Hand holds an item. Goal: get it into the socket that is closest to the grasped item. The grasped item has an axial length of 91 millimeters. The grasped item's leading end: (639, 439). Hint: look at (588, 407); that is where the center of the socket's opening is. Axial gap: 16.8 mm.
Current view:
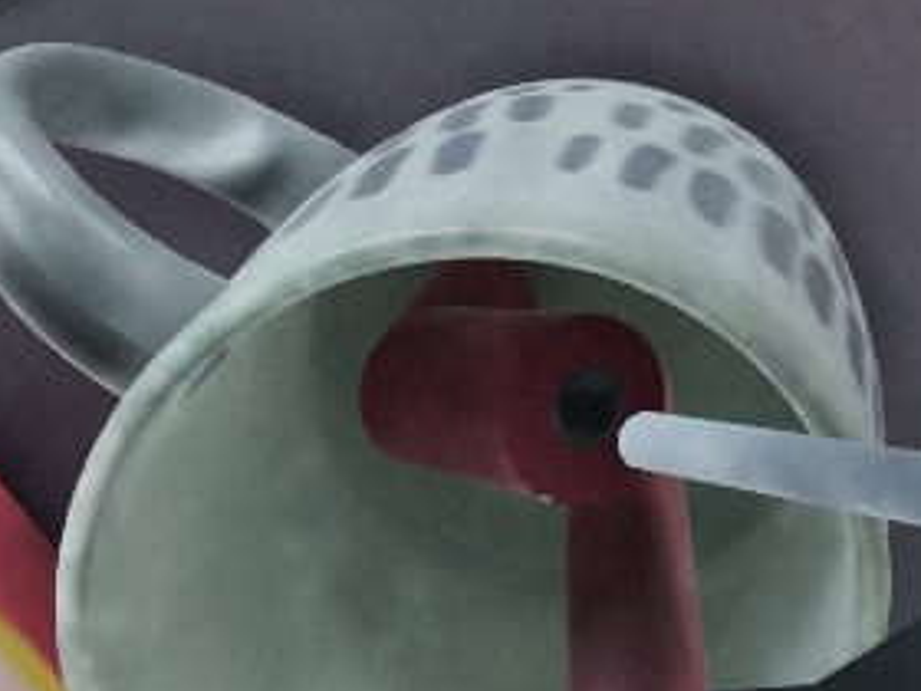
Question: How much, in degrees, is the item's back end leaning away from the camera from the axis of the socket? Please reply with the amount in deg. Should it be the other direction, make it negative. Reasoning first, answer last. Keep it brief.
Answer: Leading end at (639, 439)
30 mm back along its center line: (796, 466)
If it were straight, that would be at (801, 465)
The difference has a component of 4.7 px towards the camera
At about 7.44 px/mm, that's 4.7 / 7.44 = 0.6 mm
Its back end leans asin(0.6 / 30) = 1° that way, so its leading end points away from the camera
Answer: -1
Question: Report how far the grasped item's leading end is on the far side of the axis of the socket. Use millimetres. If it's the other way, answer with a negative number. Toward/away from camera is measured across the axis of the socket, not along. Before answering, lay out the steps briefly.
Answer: Leading end at (639, 439), socket at (588, 407)
Gap along the axis ≈ 16.8 mm
Pushed straight in, it lands at (566, 427)
Its miss has a component of 17.9 px towards the camera
Scale that way ≈ 6.79 px/mm
Offset = 17.9 / 6.79 = 2.6 mm
Answer: -2.6
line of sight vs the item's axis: 33°
